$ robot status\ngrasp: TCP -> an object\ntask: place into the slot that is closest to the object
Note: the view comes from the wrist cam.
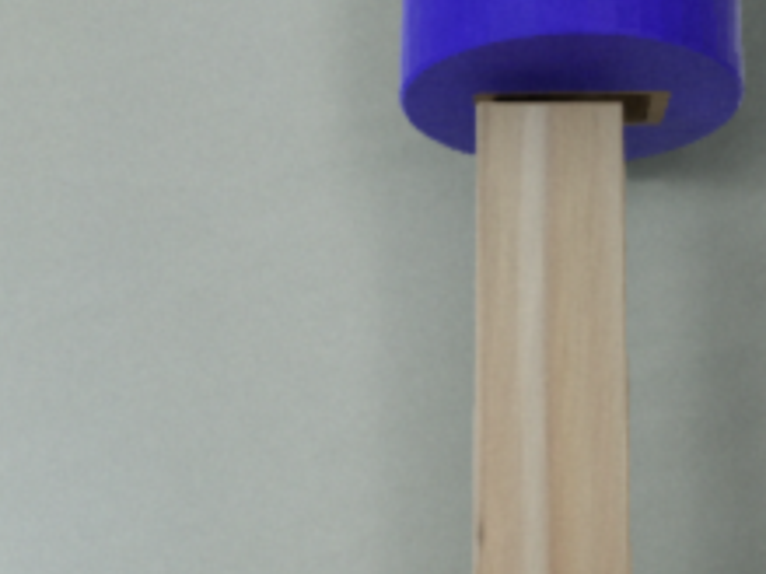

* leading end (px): (549, 110)
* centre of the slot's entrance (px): (570, 109)
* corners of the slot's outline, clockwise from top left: (491, 96), (652, 94), (645, 121), (494, 123)
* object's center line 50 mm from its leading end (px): (551, 539)
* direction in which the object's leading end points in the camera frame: [0.00, -0.98, 0.19]
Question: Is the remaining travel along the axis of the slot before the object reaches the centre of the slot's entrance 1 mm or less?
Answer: no
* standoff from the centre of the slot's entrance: 2.7 mm
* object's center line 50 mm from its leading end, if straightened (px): (554, 539)
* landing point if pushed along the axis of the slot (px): (549, 89)
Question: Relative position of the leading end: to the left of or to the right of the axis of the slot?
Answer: left
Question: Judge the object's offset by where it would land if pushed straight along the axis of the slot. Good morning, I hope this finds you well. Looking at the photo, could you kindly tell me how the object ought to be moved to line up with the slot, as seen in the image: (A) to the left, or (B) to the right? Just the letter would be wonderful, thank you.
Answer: B
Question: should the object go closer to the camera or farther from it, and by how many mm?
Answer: farther from the camera, 6.4 mm
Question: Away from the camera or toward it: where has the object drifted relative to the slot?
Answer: Toward it
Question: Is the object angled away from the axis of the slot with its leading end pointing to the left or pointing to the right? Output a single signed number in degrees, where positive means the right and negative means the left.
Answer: 0.4
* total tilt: 0.9°
